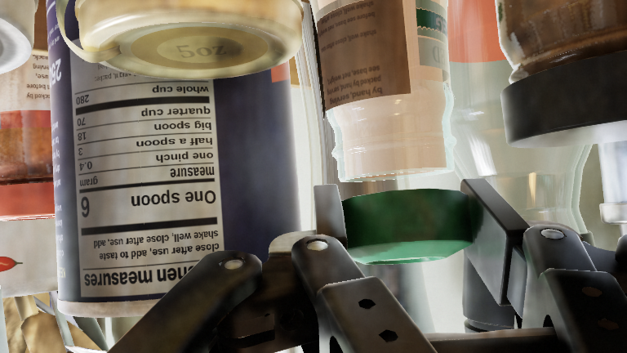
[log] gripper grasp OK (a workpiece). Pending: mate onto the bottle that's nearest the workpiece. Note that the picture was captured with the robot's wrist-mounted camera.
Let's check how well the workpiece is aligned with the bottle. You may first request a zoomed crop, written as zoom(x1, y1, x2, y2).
zoom(290, 80, 540, 330)
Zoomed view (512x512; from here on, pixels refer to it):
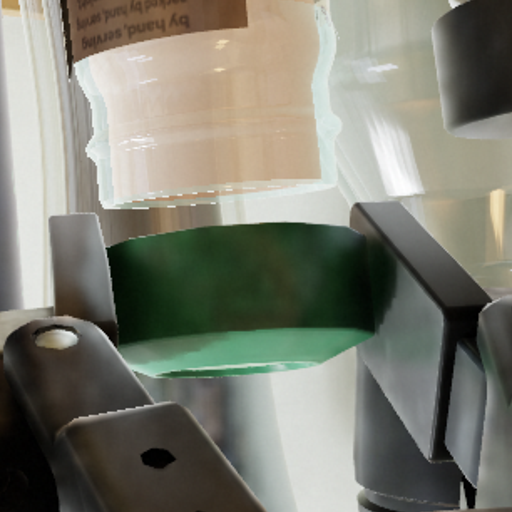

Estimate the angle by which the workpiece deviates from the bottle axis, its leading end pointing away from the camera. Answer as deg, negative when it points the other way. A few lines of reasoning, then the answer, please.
If it were straight, the workpiece would be seen about 90° from end-on
It's seen about 80° from end-on
Its rear end leans 90 - 80 = 10° towards the camera, so its leading end points away from the camera
Answer: 10

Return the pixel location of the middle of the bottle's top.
[217, 198]

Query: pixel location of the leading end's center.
[223, 251]

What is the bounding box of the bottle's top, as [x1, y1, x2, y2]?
[100, 184, 337, 209]

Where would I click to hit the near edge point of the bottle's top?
[216, 190]

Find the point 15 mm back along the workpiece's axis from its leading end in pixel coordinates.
[232, 352]

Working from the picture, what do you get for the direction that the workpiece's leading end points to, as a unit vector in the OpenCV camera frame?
[-0.06, -0.97, 0.23]

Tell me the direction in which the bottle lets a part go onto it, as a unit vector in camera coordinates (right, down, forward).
[-0.08, -0.99, 0.07]

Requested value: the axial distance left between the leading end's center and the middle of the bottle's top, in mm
7.9 mm

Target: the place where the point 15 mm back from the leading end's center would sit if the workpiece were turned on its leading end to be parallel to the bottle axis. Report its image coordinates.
[232, 352]

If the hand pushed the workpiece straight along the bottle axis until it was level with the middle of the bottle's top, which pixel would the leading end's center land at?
[218, 198]

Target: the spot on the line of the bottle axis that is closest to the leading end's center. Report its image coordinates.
[222, 251]
